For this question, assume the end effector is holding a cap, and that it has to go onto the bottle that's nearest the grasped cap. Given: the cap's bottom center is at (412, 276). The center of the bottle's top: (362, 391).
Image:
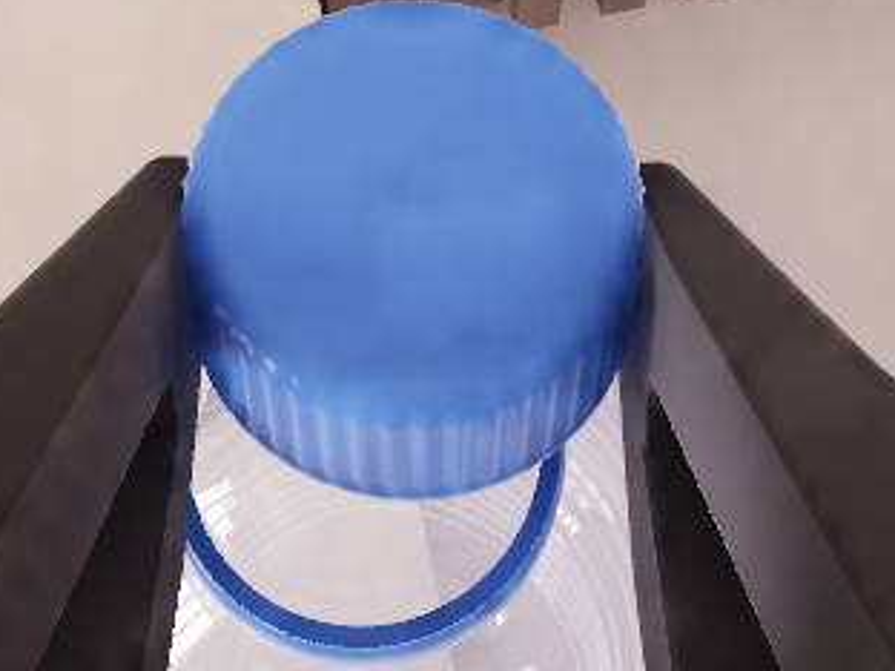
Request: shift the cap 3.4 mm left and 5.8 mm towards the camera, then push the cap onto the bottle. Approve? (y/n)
No. Tilt the cap's back end 4 deg towards the camera, pivoting on its bottom. Then make that move, and slide it straight on.
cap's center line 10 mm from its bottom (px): (413, 209)
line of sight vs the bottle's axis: 16 deg
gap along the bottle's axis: 6.1 mm
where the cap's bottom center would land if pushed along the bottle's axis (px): (411, 306)
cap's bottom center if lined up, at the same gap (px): (361, 364)
